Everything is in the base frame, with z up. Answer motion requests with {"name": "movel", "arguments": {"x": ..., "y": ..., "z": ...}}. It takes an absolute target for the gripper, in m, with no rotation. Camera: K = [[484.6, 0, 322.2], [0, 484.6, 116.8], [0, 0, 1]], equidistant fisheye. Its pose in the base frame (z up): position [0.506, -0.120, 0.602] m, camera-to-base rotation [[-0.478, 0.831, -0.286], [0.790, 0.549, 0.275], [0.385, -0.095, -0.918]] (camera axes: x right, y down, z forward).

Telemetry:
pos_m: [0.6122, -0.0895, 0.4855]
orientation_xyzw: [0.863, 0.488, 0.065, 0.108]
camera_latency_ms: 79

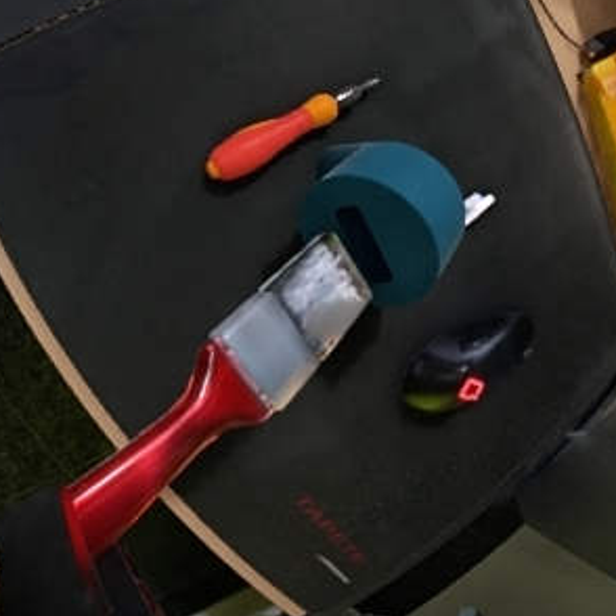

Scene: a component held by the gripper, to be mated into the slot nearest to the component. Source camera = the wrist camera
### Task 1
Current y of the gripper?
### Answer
-0.0895
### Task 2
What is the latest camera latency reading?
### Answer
79 ms
